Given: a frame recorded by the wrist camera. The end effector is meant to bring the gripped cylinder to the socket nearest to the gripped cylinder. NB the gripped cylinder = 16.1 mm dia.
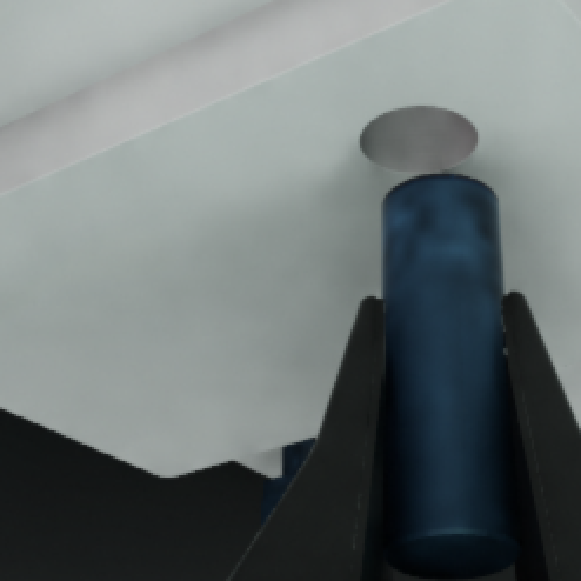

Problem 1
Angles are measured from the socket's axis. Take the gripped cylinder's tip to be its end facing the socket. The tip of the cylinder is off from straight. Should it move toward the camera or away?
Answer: toward
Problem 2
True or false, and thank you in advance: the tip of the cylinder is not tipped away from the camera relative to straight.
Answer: False
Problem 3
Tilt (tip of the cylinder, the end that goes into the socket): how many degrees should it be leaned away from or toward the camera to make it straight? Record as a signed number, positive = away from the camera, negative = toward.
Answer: -3°
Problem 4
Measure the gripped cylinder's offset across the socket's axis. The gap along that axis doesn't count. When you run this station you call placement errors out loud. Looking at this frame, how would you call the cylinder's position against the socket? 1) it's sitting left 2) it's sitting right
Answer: 2
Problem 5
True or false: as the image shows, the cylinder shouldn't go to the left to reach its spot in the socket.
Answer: False
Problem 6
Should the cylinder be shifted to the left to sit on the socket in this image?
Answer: Yes
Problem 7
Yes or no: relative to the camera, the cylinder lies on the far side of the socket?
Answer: No
